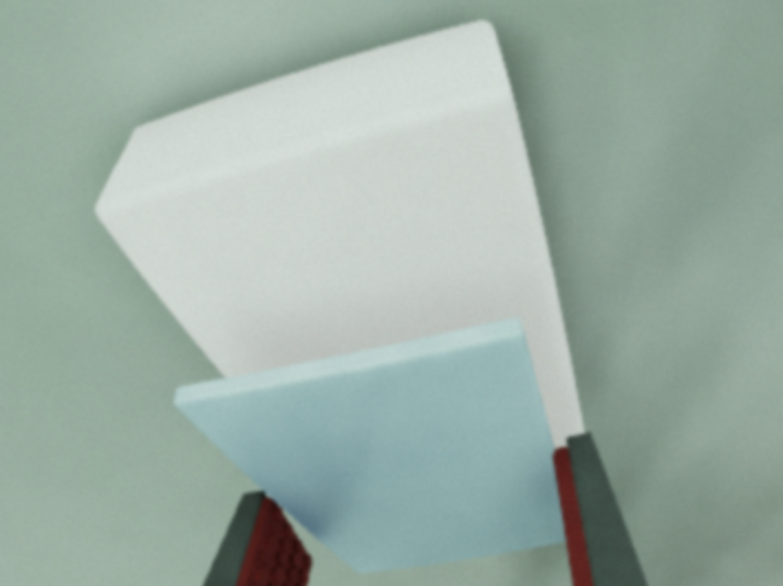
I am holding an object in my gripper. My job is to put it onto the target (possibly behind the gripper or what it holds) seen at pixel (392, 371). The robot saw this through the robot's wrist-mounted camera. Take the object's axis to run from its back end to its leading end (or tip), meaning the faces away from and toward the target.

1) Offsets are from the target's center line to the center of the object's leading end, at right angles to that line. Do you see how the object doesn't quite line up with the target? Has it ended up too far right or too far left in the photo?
It's ended up too far right.
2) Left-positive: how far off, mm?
-4 mm
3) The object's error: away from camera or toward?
Away from the camera.
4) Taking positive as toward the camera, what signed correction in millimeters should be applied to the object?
+16 mm
